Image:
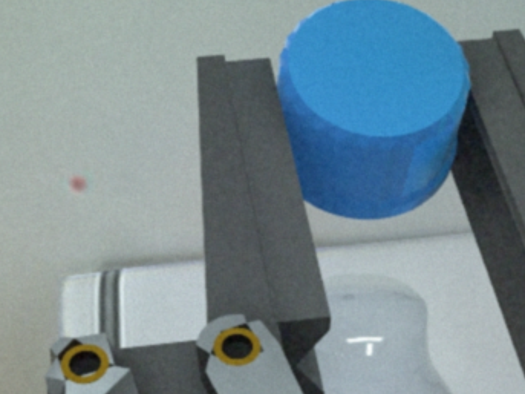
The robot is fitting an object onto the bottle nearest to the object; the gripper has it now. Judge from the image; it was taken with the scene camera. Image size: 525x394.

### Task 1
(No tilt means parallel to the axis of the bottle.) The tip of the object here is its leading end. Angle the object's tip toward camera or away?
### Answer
toward
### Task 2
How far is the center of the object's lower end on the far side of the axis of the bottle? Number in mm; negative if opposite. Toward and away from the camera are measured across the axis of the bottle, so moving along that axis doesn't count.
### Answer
-1.6
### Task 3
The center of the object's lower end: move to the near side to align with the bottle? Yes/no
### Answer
no
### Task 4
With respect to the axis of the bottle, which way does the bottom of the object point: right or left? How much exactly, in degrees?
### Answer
left, 7 degrees
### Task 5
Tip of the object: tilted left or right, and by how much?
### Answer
Left by 7°
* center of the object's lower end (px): [360, 139]
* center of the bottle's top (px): [360, 312]
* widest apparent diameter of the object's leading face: 188 px
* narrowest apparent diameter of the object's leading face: 152 px
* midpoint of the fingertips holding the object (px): [357, 99]
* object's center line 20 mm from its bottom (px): [375, 68]
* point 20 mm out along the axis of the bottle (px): [359, 224]
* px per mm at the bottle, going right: 5.2
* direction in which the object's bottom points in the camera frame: [-0.05, 0.53, 0.85]
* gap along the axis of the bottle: 38.8 mm
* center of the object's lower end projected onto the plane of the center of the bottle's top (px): [362, 317]
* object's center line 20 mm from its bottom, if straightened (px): [359, 33]
